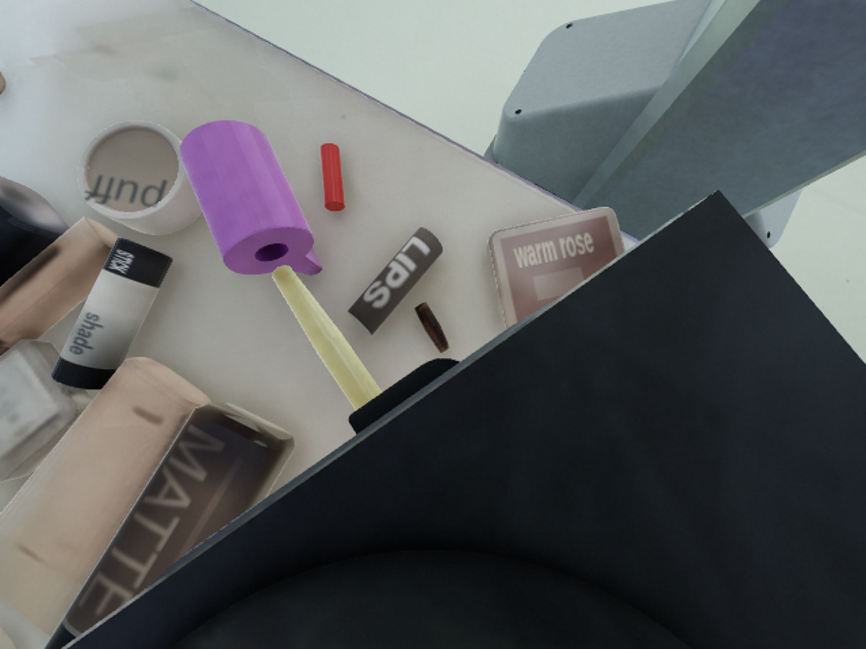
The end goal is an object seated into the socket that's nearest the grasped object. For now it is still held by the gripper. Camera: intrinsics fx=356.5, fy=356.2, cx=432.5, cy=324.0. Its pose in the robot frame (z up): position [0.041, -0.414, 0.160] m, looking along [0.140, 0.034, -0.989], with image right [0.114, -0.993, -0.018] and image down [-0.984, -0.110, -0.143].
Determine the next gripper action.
Tilt the object's back end 10° to the left, pivoting on its leading end. Shift the object 3.2 mm away from the viewer. Then guide it straight in.
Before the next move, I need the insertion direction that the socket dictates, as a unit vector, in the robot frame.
[0.84, 0.54, 0.00]
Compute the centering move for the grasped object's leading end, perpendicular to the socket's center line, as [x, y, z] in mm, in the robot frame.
[-0.5, 0.8, -3.1]
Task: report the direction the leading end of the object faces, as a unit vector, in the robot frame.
[0.73, 0.68, 0.04]
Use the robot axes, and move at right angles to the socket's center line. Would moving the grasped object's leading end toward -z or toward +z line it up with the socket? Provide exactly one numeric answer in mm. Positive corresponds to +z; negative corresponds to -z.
-3.1
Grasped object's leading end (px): [279, 270]
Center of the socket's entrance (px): [271, 252]
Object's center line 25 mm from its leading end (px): [319, 326]
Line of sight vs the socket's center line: 63°
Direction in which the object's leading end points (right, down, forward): [-0.59, -0.80, 0.09]
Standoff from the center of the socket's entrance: 8.9 mm
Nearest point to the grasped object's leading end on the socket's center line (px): [281, 273]
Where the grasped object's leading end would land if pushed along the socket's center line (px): [270, 248]
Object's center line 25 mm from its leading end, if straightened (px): [307, 332]
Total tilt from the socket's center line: 10°
